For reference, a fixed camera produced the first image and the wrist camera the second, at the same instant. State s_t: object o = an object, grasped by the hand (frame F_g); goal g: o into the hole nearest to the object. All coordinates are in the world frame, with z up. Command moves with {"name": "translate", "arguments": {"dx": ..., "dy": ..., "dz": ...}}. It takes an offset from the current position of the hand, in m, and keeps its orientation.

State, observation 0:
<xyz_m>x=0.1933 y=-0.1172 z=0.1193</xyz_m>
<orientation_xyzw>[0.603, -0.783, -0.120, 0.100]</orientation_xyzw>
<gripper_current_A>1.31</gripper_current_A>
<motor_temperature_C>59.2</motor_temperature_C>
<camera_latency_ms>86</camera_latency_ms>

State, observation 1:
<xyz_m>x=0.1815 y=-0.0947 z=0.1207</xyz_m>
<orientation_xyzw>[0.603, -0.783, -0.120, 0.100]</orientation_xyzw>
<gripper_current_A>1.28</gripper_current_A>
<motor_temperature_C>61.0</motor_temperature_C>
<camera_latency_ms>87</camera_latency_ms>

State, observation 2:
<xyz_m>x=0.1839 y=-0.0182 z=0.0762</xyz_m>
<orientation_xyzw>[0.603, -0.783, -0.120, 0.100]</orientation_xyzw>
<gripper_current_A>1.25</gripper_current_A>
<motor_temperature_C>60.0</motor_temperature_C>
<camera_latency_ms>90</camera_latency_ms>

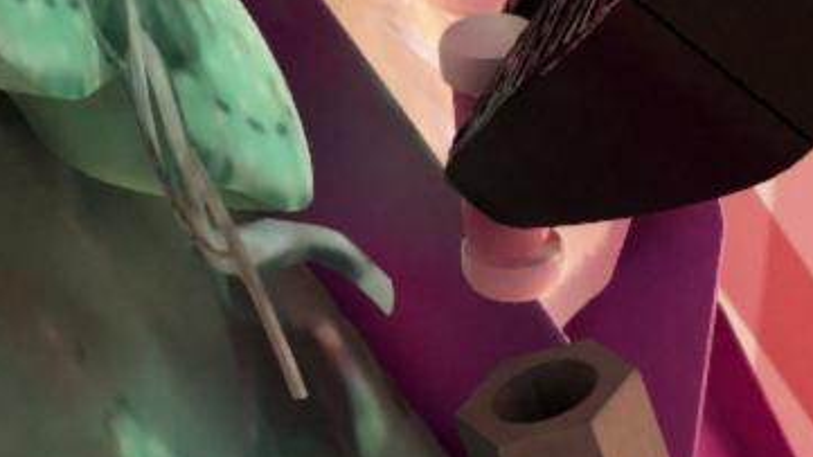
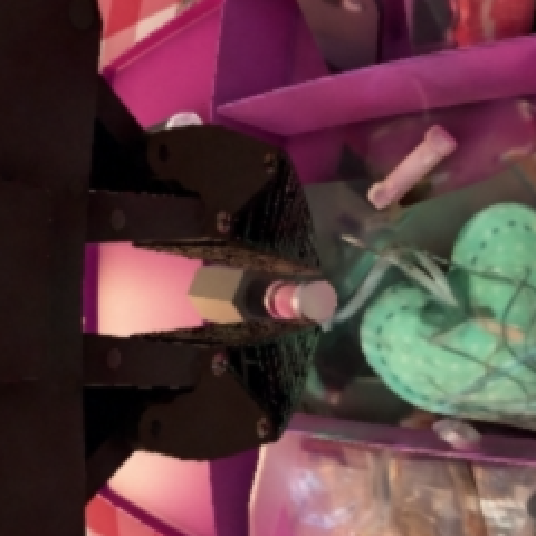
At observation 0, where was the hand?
x=0.1933 y=-0.1172 z=0.1193
